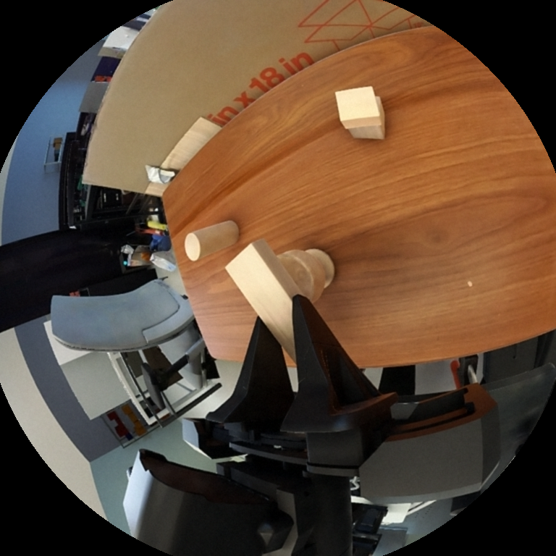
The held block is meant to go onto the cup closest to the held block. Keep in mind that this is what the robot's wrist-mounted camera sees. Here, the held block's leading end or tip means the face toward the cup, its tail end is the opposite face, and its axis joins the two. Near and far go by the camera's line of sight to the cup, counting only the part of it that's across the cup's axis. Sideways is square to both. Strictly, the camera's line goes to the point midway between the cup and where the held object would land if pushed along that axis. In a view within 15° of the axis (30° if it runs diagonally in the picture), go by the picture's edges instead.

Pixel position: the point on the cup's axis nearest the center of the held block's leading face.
(272, 291)
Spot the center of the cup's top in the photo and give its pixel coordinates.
(286, 284)
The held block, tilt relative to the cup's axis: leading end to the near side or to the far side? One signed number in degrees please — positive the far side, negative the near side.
0
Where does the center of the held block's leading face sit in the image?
(288, 304)
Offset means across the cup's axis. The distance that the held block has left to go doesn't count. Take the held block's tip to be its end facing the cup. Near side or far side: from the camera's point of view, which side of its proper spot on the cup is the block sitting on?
Near side
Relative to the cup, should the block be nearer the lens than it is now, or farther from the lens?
Farther
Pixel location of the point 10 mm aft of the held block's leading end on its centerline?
(282, 312)
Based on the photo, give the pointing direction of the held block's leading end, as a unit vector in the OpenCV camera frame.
[0.46, -0.36, 0.81]
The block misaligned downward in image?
Yes
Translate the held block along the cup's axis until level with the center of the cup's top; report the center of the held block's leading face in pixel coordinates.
(301, 296)
